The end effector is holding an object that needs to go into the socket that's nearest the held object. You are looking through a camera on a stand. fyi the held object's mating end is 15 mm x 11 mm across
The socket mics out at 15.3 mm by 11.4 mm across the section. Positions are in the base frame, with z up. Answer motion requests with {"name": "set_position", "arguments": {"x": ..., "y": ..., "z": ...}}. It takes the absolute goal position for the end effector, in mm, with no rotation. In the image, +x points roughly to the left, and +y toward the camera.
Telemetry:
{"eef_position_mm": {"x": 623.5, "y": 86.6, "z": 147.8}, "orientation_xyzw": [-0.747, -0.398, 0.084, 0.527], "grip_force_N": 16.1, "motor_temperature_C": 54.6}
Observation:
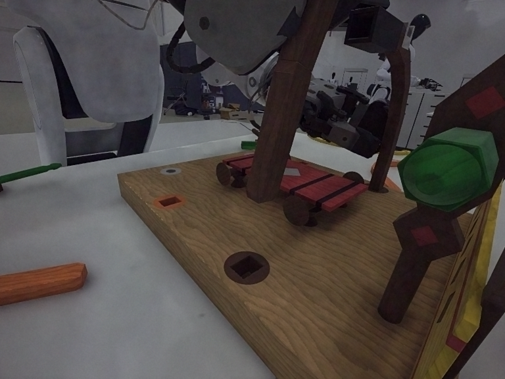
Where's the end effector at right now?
{"x": 623.5, "y": 86.6, "z": 147.8}
